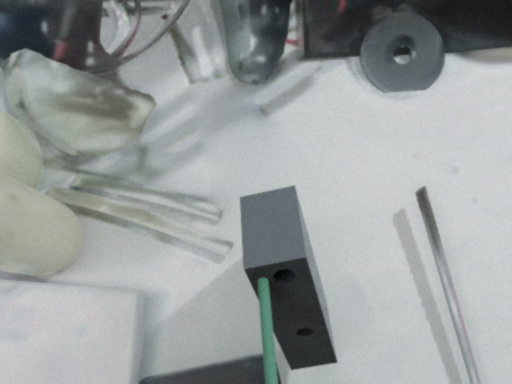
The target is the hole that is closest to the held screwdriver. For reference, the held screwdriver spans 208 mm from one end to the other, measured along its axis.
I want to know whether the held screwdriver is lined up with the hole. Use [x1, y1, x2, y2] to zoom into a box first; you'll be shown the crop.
[220, 230, 330, 340]
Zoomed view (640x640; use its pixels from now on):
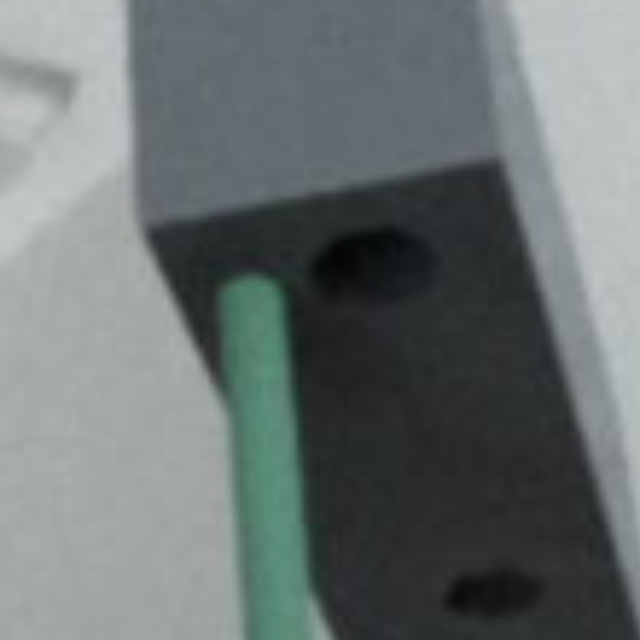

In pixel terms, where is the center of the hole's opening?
(374, 270)

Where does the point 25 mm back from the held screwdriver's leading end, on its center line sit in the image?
(278, 621)

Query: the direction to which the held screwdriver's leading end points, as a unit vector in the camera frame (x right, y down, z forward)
[-0.06, -0.73, 0.68]

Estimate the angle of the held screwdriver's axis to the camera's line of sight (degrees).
57 degrees

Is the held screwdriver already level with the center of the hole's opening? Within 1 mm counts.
yes

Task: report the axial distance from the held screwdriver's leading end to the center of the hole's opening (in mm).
0.6 mm

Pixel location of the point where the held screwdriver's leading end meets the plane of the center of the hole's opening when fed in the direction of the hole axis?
(250, 287)

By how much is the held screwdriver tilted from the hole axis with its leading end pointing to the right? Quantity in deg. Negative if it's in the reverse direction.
0

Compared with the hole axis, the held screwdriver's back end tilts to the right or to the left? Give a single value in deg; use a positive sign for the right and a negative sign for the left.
0

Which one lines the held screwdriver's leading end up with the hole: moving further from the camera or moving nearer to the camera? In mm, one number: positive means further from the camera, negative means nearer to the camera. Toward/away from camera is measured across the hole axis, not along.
-0.7

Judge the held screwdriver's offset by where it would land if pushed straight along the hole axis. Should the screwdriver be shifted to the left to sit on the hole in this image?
No

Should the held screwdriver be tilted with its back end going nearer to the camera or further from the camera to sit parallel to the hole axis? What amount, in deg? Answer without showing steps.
nearer, 1 degree
